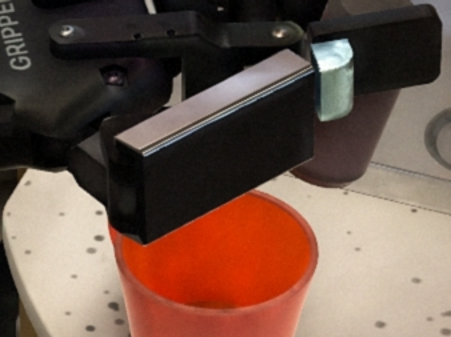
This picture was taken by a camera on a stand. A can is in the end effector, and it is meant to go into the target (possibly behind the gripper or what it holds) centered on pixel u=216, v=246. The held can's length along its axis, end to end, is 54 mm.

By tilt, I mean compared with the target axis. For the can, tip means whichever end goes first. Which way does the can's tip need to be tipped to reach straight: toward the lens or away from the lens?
Away from the lens, by 4°.

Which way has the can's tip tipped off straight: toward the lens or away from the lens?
Toward the lens, by 4°.

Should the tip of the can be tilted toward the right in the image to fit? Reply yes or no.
yes

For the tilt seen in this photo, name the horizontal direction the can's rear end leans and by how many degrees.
Right, 15°

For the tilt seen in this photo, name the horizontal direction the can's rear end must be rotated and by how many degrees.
Left, 15°

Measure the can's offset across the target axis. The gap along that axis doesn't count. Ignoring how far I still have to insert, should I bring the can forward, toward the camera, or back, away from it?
I should bring it forward.

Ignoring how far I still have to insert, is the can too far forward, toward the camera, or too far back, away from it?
It's too far back.

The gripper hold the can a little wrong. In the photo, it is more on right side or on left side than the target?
Right side
